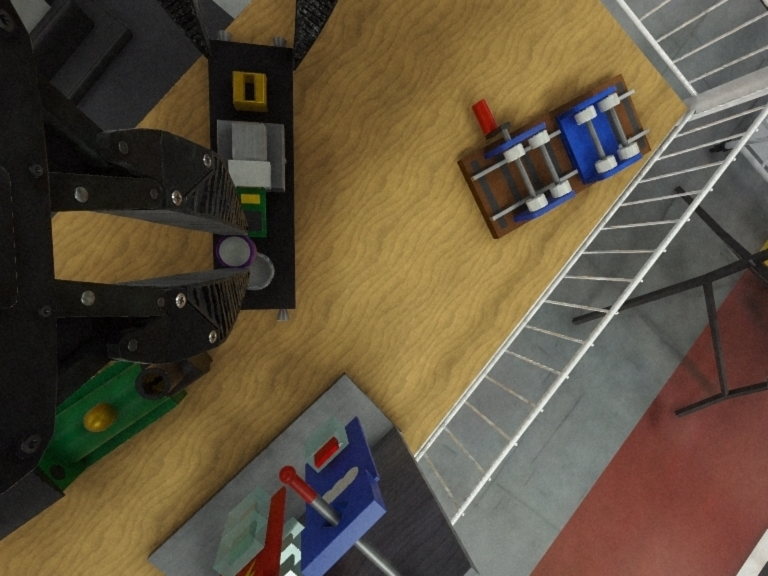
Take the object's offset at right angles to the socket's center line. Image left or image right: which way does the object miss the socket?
Image left
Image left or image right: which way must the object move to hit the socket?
Image right
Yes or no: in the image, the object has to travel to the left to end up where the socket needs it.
No
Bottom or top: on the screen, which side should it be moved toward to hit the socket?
bottom
